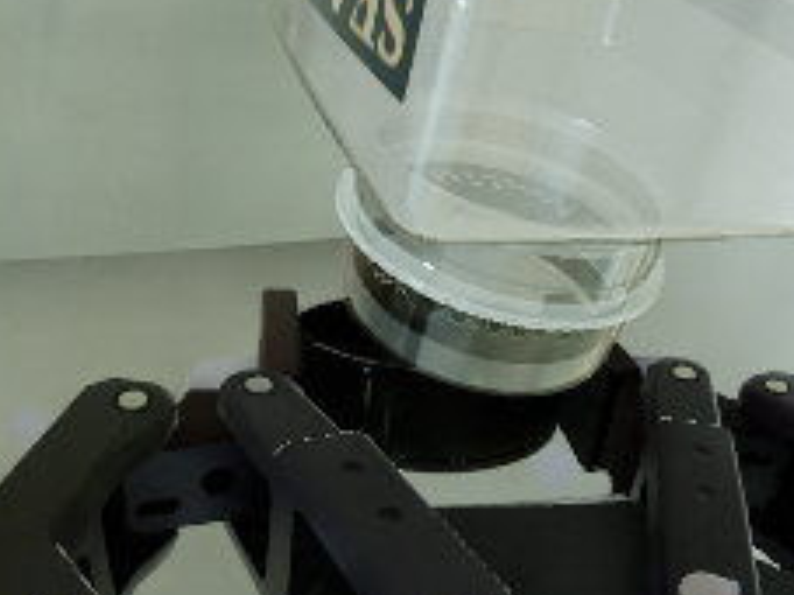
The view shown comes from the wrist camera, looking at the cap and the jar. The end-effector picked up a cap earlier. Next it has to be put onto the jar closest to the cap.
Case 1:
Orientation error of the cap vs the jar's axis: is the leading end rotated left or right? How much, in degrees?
left, 12°
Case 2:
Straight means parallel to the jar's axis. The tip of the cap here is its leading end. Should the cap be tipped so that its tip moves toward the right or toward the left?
Its tip should move toward the right.
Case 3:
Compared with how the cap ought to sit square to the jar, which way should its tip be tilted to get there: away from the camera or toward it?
Toward it
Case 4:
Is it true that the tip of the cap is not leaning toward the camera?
Yes
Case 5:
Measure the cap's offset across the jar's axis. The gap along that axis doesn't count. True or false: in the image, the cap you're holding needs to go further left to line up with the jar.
False
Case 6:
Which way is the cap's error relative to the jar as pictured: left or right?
Left
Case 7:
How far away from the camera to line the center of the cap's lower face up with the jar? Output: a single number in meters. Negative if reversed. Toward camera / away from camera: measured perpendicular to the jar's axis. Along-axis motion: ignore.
-0.013
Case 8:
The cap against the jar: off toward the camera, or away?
away
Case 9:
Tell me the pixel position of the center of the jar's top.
(478, 300)
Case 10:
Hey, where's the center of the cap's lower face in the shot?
(430, 327)
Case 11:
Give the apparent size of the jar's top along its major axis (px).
280 px
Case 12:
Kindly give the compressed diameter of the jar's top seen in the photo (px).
156 px
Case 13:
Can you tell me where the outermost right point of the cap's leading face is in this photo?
(568, 338)
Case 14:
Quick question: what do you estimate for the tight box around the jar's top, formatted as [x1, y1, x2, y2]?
[340, 225, 609, 396]
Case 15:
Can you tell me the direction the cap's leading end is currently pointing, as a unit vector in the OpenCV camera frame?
[0.05, -1.00, -0.06]
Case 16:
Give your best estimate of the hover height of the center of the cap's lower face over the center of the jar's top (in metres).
0.018 m
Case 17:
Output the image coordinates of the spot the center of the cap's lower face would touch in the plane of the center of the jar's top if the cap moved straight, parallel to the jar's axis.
(453, 252)
